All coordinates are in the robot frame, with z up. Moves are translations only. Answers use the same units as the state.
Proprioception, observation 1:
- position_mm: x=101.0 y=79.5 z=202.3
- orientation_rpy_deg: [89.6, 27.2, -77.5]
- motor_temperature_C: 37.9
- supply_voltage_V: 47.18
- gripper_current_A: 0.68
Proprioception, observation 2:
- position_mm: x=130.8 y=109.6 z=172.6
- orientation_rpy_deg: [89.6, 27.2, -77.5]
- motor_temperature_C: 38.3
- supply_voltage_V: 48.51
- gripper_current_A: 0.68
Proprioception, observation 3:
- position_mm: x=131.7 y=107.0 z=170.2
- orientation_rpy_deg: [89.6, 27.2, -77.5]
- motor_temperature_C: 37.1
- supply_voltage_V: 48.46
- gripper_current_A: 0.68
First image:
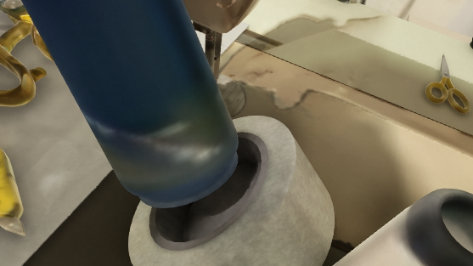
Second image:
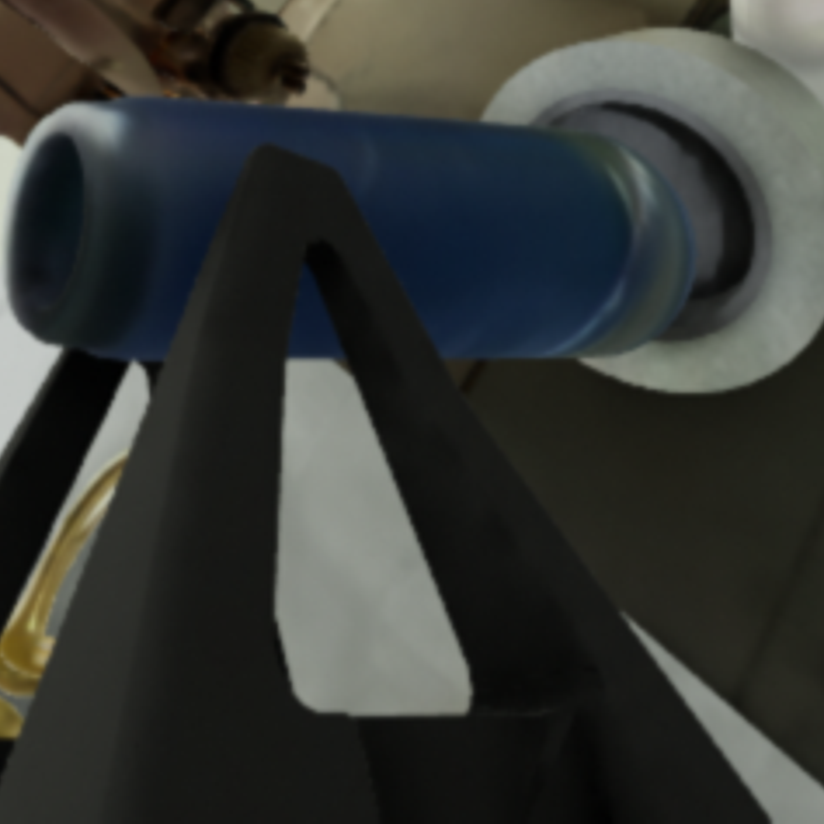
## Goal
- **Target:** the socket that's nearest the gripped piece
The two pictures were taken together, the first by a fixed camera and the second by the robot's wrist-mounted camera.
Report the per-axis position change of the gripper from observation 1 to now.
x=30.7 y=27.5 z=-32.1

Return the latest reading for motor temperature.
37.1 C
